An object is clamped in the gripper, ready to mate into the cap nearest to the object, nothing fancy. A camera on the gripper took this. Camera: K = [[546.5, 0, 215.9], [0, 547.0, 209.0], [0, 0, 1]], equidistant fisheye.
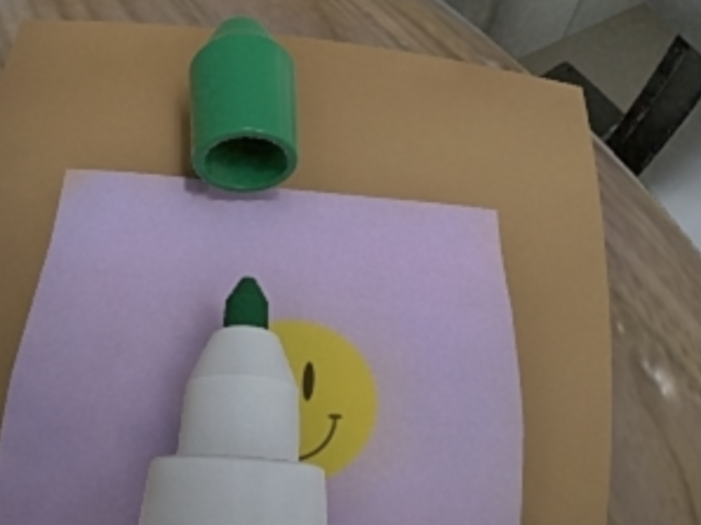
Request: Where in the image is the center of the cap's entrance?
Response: (245,164)
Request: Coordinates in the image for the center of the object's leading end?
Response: (248,278)
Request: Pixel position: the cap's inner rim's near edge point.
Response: (244,138)
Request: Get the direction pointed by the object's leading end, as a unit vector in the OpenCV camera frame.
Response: [0.07, -0.83, 0.56]
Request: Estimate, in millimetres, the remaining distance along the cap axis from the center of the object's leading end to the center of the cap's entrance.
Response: 22.5 mm
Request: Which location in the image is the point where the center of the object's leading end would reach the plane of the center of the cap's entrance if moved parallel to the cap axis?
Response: (243,124)
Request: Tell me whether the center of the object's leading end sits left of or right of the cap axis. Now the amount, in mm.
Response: left, 0.1 mm
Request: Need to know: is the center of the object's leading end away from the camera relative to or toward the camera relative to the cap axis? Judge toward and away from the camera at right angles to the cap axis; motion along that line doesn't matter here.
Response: toward
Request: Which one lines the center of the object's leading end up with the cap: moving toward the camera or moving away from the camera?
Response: away
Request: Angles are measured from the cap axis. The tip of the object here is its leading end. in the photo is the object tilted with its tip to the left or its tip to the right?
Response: right
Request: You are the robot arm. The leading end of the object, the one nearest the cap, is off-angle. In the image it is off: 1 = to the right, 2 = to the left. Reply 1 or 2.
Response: 1
